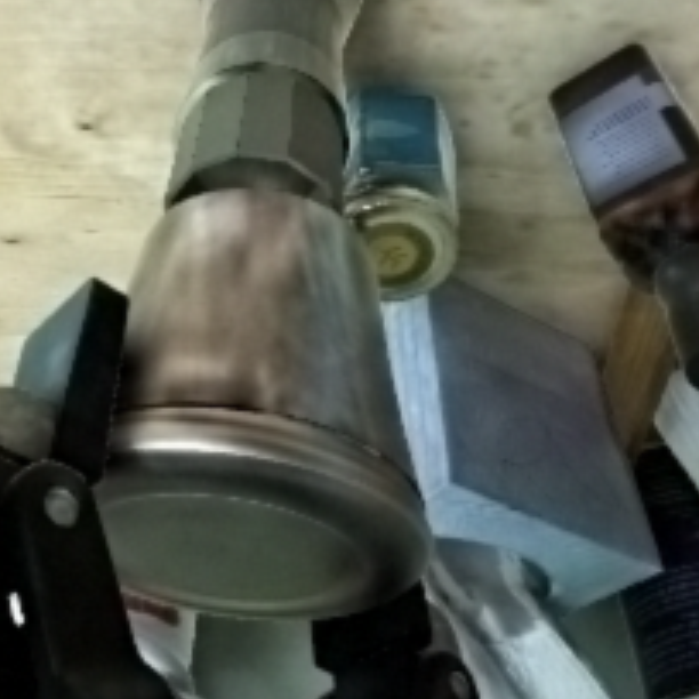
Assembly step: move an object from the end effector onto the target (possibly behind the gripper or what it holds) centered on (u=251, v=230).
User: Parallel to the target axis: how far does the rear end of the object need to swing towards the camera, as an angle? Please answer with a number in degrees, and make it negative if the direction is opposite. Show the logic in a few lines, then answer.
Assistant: If it were straight, the object would be seen about 41° from end-on
It's seen about 48° from end-on
Its rear end leans 48 - 41 = 7° farther from the camera, so its leading end points closer to the camera
=> 7

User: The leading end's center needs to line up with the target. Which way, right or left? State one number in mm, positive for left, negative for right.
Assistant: 2.2

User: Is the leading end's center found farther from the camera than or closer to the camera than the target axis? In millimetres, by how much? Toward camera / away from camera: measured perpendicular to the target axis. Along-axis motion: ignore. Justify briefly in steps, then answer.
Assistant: Leading end at [256, 275], target at [251, 230]
Gap along the axis ≈ 24.3 mm
Pushed straight on, it lands at [263, 205]
Its miss has a component of 25.7 px closer to the camera
Scale that way ≈ 3.52 px/mm
Offset = 25.7 / 3.52 = 7.3 mm
=> 7.3 mm closer
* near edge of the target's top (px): [259, 150]
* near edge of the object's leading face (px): [266, 185]
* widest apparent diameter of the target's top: 181 px
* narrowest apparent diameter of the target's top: 145 px
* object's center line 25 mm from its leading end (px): [244, 374]
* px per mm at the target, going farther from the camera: 3.4
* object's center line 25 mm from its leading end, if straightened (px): [247, 363]
